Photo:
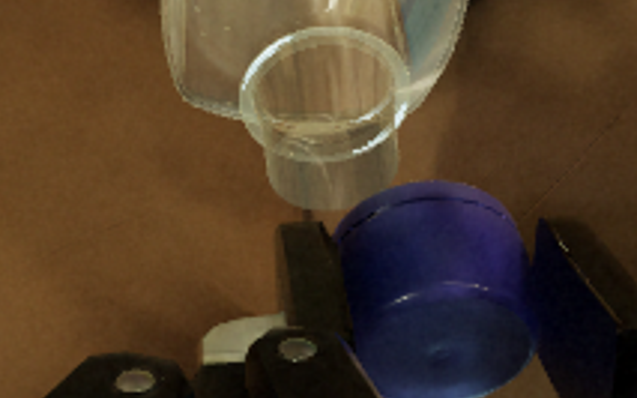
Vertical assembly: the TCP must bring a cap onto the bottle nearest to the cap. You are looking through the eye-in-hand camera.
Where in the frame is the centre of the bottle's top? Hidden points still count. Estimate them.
(333, 166)

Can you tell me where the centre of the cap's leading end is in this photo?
(421, 244)

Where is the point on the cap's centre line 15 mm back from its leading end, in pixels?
(435, 318)

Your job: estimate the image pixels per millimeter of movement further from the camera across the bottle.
4.1

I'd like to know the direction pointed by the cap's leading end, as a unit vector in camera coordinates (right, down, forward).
[-0.01, -0.69, 0.73]

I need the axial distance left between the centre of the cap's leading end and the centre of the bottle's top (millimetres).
21

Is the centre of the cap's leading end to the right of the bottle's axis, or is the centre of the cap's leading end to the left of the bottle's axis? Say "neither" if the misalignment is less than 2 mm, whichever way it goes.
Right

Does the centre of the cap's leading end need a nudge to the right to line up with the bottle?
No
